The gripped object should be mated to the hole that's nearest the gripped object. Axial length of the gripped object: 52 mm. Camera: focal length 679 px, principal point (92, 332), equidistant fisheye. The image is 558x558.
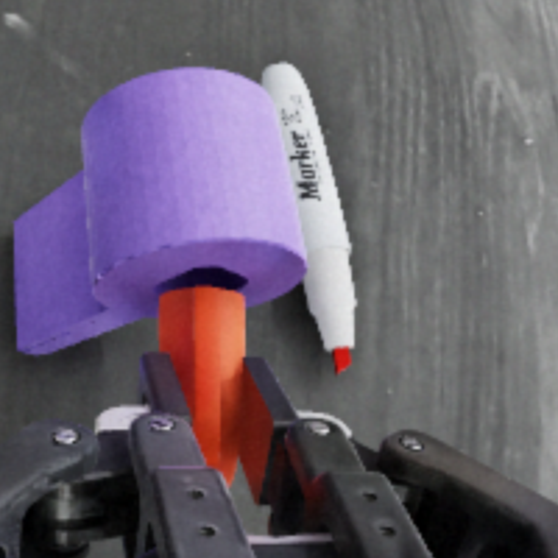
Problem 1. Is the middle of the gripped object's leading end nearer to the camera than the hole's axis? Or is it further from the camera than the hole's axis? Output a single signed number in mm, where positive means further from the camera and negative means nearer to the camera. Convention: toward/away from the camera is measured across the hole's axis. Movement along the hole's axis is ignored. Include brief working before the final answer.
Leading end at (201, 296), hole at (201, 284)
Gap along the axis ≈ 1.5 mm
Pushed straight in, it lands at (201, 291)
Its miss has a component of 6.1 px further from the camera
Scale that way ≈ 1.27 px/mm
Offset = 6.1 / 1.27 = 4.8 mm
So: 4.8
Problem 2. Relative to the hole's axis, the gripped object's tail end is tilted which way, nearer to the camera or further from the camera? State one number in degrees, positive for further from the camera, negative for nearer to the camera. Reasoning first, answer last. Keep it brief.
If it were straight, the gripped object would be seen about 71° from end-on
It's seen about 72° from end-on
Its tail end leans 72 - 71 = 1° further from the camera, so its leading end points nearer to the camera
So: 1
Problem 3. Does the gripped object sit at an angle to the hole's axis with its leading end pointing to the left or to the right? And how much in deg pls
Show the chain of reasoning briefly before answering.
Leading end at (201, 296)
30 mm back along its center line: (202, 409)
If it were straight, that would be at (214, 408)
The difference has a component of 12.1 px to the left
At about 3.95 px/mm, that's 12.1 / 3.95 = 3.1 mm
Its tail end leans asin(3.1 / 30) = 6° that way, so its leading end points to the right
So: Right, 6°
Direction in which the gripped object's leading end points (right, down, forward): [0.04, -0.96, 0.26]
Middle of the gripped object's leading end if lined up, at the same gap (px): (201, 290)
